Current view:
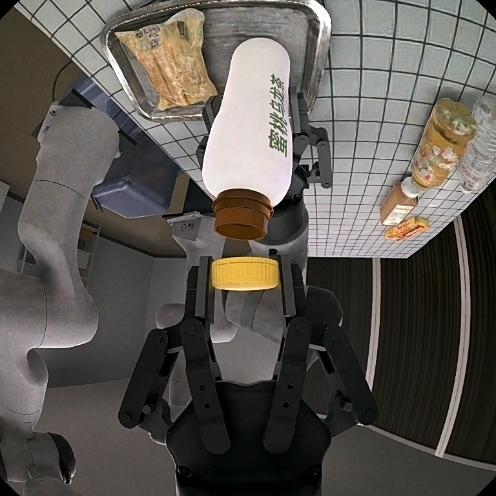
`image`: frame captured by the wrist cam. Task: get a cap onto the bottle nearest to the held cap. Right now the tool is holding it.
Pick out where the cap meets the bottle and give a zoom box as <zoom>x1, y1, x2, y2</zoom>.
<zoom>200, 170, 340, 310</zoom>
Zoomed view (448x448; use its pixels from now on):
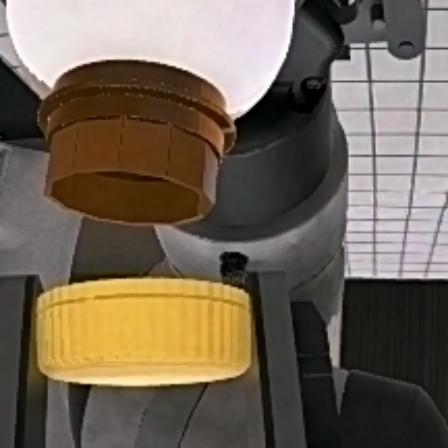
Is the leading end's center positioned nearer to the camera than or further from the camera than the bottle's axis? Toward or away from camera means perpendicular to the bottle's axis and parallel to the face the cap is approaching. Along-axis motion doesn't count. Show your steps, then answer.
Leading end at (143, 302), bottle at (127, 200)
Gap along the axis ≈ 20.8 mm
Pushed straight on, it lands at (154, 196)
Its miss has a component of 6.6 px nearer to the camera
Scale that way ≈ 1.63 px/mm
Offset = 6.6 / 1.63 = 4.0 mm
Answer: Nearer
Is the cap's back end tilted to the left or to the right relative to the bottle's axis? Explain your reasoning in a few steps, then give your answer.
Leading end at (143, 302)
10 mm back along its center line: (144, 355)
If it were straight, that would be at (138, 355)
The difference has a component of 6.0 px to the right
At about 5.47 px/mm, that's 6.0 / 5.47 = 1.1 mm
Its back end leans asin(1.1 / 10) = 6° that way, so its leading end points to the left
Answer: Right
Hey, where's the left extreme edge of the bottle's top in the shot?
(42, 191)
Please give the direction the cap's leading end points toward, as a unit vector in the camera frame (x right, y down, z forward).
[-0.02, -0.96, 0.27]
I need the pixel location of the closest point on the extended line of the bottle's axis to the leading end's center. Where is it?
(116, 303)
